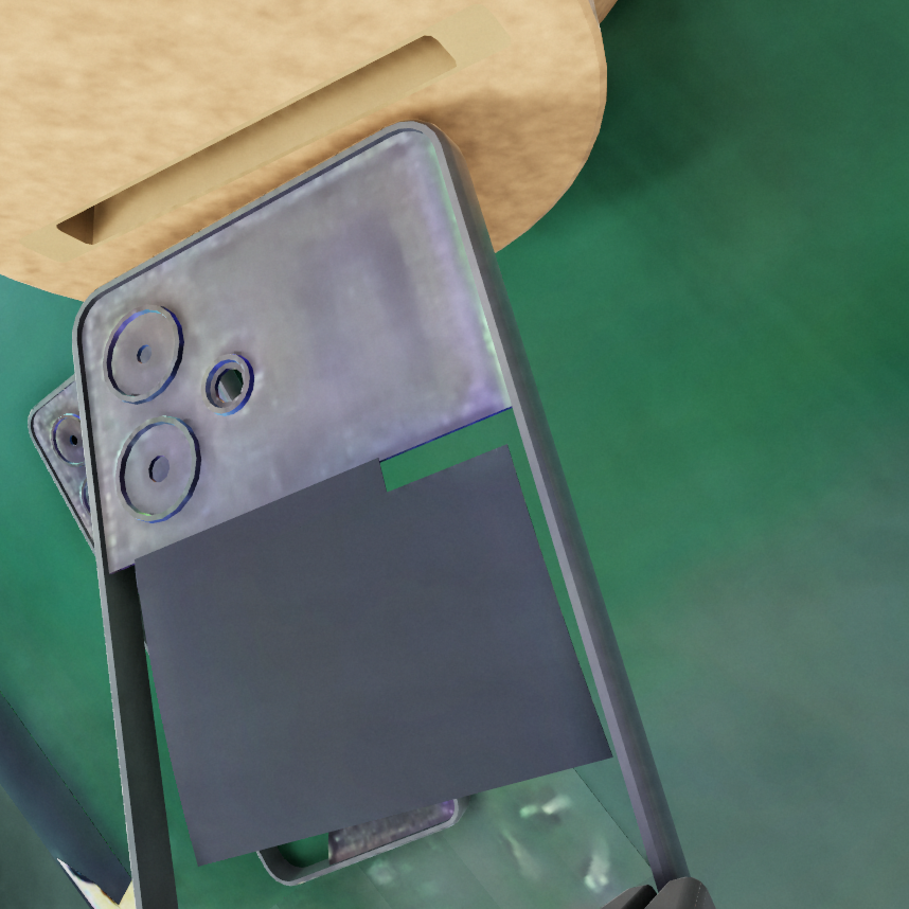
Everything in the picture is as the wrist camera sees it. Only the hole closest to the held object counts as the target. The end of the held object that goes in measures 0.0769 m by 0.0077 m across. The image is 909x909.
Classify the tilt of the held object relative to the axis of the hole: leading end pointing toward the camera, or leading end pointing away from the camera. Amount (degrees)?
toward, 0.3 deg
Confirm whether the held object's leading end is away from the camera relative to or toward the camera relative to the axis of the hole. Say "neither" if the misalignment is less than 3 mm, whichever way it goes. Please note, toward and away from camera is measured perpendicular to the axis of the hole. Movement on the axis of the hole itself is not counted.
away
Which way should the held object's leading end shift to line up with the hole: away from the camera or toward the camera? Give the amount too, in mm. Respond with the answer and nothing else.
toward, 9.0 mm
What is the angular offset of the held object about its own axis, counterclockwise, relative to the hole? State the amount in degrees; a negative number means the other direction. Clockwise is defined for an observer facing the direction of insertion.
-2.6
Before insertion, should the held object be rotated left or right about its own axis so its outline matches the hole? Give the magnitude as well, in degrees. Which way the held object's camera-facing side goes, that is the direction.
left, 2.6 deg
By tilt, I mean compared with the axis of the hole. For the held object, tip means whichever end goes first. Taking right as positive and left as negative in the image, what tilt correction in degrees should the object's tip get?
8.8°
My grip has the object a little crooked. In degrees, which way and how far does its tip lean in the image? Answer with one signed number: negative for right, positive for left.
8.8°
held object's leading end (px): (245, 215)
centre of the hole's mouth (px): (238, 153)
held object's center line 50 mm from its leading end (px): (306, 498)
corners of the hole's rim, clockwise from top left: (52, 226), (430, 32), (460, 65), (91, 246)
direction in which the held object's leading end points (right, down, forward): [-0.26, -0.90, 0.36]
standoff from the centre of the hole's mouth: 6.0 mm
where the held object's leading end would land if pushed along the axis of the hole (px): (244, 185)
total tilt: 8.9 deg
